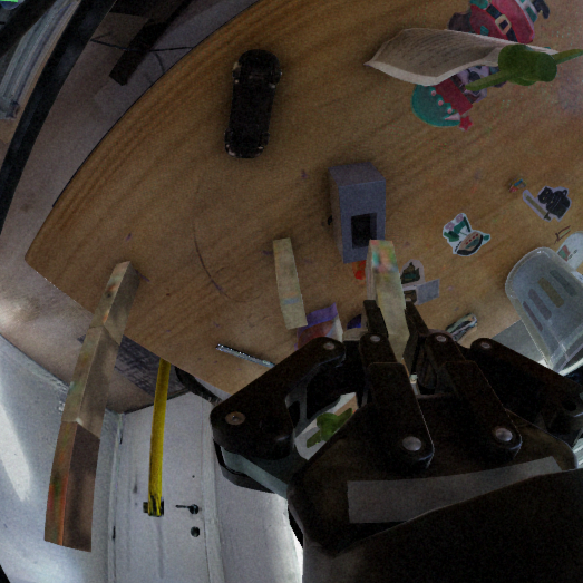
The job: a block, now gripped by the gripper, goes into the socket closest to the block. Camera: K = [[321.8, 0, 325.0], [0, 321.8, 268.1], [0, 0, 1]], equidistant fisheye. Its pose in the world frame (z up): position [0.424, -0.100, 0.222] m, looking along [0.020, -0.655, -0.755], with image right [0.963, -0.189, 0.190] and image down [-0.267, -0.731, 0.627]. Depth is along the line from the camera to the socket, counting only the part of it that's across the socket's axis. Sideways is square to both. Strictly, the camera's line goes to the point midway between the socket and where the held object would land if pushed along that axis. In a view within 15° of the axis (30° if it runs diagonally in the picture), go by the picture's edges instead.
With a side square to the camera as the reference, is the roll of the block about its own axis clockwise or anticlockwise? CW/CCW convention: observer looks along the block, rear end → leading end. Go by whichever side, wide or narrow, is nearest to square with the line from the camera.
Clockwise

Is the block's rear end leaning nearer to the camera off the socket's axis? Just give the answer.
Yes

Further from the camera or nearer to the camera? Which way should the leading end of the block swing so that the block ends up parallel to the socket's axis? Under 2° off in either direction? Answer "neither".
Nearer

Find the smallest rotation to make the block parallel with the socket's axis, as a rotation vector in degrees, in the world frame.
[3, 12, 0]

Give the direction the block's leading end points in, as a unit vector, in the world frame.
[0.22, -0.04, -0.98]

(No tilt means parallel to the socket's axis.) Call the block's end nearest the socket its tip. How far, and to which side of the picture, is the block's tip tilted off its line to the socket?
11.3° to the right

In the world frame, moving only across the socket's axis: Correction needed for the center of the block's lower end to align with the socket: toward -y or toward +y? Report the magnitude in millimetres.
-y, 0.9 mm

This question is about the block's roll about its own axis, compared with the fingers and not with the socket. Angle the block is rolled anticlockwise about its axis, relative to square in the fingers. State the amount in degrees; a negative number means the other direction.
0.3

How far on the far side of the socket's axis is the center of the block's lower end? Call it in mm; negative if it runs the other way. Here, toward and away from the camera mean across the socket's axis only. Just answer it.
-0.7

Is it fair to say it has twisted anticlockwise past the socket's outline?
No

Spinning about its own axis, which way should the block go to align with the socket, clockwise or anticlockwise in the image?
It should go anticlockwise.

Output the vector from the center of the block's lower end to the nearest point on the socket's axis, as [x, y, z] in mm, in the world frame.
[-0.6, -0.9, 0.0]
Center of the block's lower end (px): (378,255)
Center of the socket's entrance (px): (364,231)
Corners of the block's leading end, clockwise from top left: (369,238), (392,240), (386,270), (364,269)
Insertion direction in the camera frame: [-0.19, -0.63, 0.76]
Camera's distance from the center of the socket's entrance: 23.5 cm
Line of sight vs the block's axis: 37.8°
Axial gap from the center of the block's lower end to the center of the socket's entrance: 30.8 mm
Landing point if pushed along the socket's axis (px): (364,230)
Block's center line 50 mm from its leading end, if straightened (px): (406,310)
